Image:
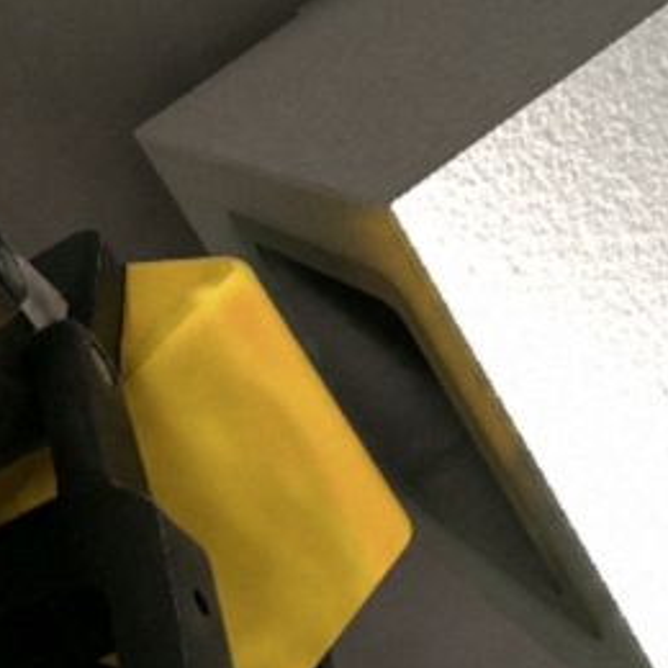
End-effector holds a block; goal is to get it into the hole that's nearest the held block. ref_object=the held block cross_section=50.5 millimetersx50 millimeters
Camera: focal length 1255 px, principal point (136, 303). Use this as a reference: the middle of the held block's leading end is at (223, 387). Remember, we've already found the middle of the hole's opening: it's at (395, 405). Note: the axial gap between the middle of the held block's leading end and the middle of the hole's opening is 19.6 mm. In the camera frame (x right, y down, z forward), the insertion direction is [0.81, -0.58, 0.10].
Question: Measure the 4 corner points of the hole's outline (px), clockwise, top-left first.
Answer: (249, 239), (395, 305), (570, 603), (396, 476)
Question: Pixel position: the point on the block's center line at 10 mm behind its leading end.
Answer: (181, 434)
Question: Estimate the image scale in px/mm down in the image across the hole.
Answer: 6.8
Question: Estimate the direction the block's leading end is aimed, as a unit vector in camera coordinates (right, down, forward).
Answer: [0.64, -0.63, 0.44]
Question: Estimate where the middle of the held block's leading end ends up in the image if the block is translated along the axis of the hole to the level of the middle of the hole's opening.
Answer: (329, 310)
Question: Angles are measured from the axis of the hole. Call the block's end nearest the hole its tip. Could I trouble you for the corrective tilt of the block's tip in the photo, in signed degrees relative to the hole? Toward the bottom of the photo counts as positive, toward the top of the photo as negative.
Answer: +11.0°
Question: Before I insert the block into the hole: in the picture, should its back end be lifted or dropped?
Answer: Lifted
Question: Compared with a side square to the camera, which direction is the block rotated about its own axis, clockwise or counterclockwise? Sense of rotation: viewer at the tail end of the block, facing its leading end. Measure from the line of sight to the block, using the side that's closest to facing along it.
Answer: Clockwise
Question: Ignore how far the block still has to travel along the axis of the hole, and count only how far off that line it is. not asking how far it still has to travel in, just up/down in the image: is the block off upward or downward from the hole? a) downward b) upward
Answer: b
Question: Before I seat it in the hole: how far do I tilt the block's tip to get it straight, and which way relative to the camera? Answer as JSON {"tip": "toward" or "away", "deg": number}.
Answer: {"tip": "toward", "deg": 19.7}
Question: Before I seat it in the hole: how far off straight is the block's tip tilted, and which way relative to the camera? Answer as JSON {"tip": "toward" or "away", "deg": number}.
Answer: {"tip": "away", "deg": 19.7}
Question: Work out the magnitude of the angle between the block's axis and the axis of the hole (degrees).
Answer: 22.5°
